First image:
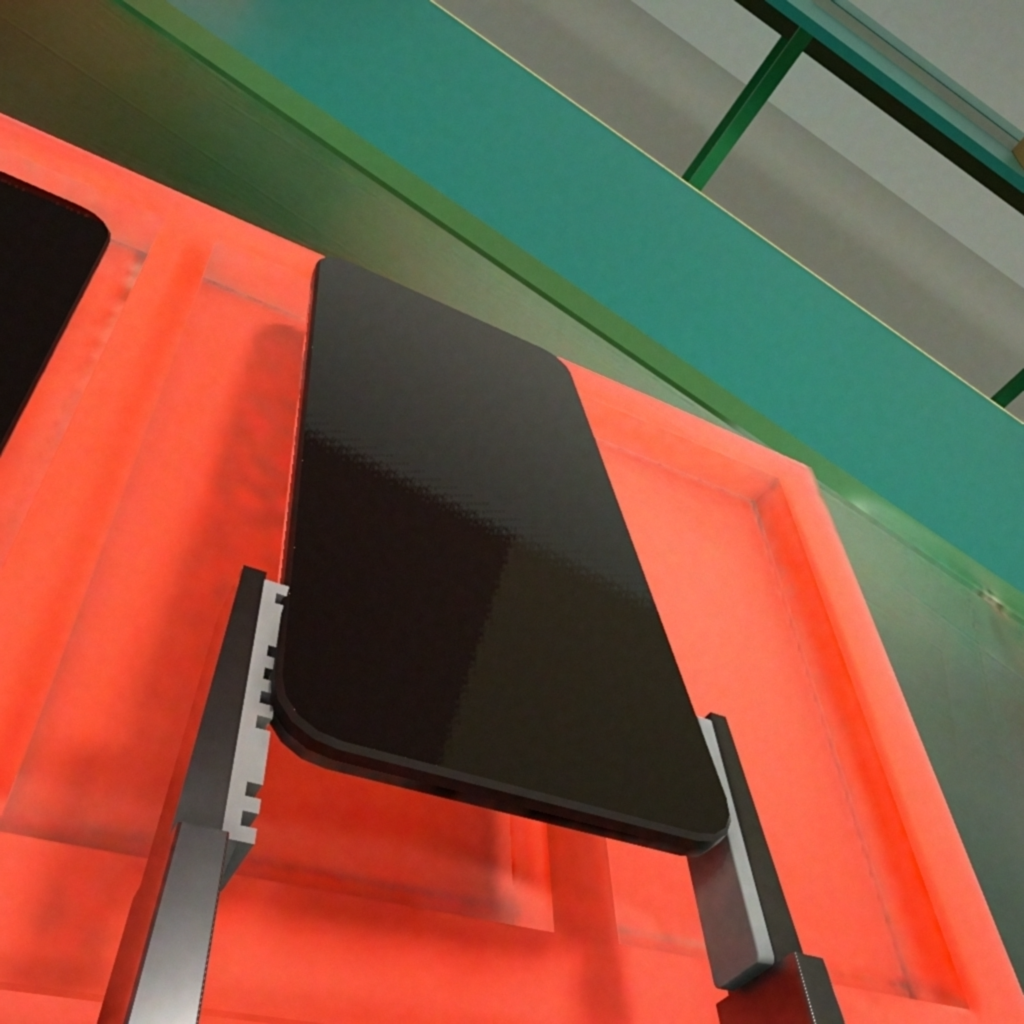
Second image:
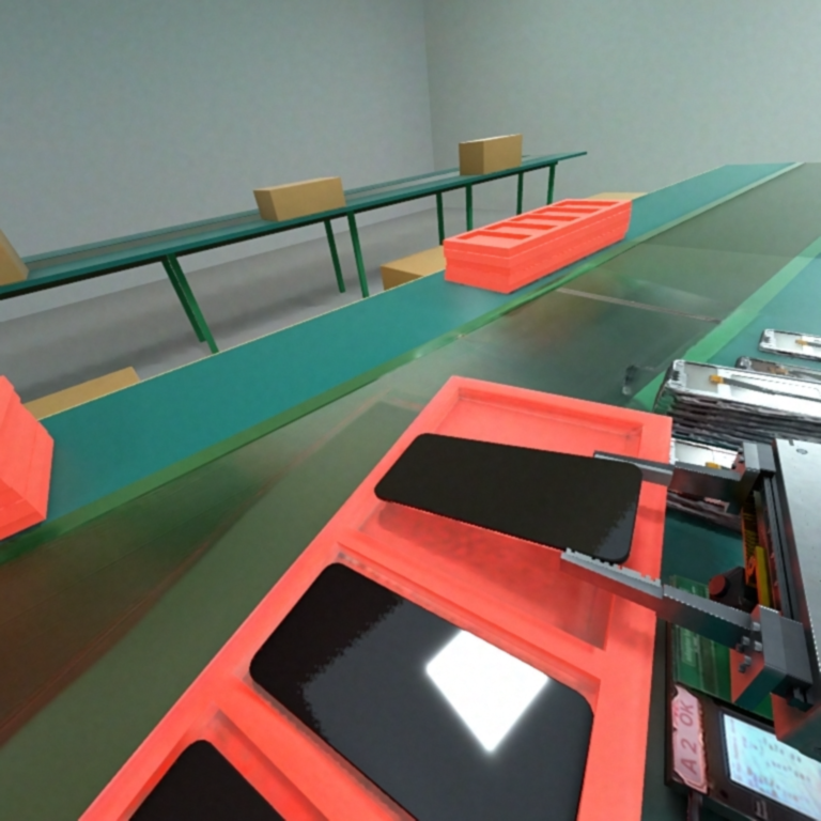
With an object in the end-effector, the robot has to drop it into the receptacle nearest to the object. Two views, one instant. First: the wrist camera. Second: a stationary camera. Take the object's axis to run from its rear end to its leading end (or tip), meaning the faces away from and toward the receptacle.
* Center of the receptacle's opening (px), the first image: [347, 515]
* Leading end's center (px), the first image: [463, 494]
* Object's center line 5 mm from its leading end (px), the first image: [474, 476]
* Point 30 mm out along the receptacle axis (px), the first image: [406, 419]
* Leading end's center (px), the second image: [496, 486]
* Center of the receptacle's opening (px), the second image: [481, 522]
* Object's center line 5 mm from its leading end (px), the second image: [495, 481]
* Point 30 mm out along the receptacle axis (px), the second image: [480, 493]
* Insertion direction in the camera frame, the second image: [0.12, 0.81, 0.58]
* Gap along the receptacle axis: 20.0 mm
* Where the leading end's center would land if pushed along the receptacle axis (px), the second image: [495, 505]
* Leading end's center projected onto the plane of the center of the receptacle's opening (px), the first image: [421, 552]
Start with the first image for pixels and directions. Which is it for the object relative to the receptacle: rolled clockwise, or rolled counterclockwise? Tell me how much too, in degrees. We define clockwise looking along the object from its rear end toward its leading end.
Counterclockwise, 0.4°
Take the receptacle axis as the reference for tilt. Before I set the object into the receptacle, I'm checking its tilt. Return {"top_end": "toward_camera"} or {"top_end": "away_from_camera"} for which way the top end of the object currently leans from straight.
{"top_end": "away_from_camera"}
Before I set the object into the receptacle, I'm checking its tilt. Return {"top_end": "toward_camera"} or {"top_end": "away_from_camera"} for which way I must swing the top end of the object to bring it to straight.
{"top_end": "toward_camera"}
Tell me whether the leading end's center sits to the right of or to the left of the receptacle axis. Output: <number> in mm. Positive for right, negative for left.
18.2
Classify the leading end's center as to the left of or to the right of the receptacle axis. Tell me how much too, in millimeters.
Right, 18.2 mm
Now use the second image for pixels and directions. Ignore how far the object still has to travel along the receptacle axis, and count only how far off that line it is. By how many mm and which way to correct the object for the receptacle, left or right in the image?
9.8 mm left
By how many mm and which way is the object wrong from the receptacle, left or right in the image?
9.8 mm right
